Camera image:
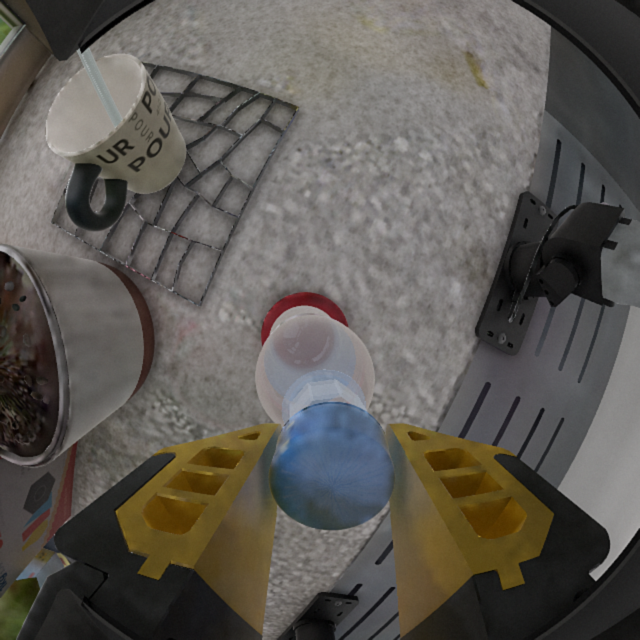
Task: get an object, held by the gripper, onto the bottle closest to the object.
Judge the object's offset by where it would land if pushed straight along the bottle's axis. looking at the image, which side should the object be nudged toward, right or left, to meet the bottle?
right

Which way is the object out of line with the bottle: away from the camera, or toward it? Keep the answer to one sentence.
It is out of line away from the camera.

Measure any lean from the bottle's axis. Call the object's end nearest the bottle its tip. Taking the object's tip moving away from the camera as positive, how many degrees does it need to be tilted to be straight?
-3°

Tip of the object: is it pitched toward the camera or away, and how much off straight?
Away, 3°

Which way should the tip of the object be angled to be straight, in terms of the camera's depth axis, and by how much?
Toward the camera, 3°

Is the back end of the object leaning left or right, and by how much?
Left, 7°

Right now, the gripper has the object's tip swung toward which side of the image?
Right
